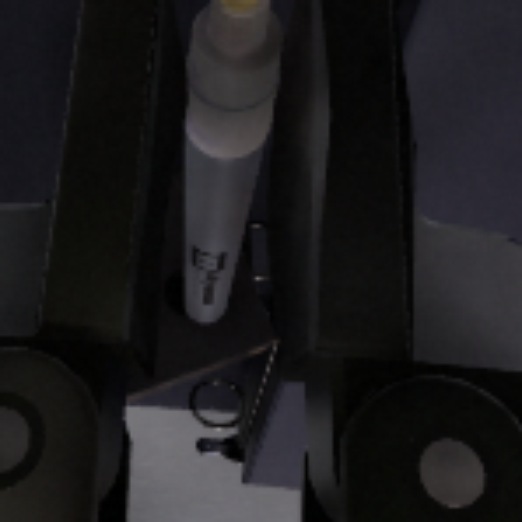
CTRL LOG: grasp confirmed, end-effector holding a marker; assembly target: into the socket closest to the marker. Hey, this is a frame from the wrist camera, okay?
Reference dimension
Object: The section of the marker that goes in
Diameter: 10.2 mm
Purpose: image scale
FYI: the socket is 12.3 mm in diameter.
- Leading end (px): [205, 303]
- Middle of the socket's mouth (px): [188, 291]
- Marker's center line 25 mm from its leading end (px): [208, 276]
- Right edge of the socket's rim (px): [213, 292]
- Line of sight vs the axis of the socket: 13 deg
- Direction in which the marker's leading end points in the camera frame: [0.02, 0.41, 0.91]

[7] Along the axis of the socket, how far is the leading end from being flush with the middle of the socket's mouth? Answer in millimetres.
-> Can't tell exactly when looking along the axis: about 0 to 13 mm. A side view would help.
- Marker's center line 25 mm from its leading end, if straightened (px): [218, 281]
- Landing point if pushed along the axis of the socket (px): [204, 304]

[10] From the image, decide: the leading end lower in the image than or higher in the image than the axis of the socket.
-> Lower

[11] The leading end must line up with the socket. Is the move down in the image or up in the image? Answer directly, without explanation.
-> Up

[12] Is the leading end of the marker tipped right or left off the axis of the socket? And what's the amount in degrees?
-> 5 deg right

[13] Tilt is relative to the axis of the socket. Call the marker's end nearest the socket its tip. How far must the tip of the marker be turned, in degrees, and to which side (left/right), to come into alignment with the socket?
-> 5 degrees, left

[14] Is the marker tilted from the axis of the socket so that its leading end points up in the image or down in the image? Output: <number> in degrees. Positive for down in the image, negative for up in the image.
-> 2

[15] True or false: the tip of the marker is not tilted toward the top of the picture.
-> True
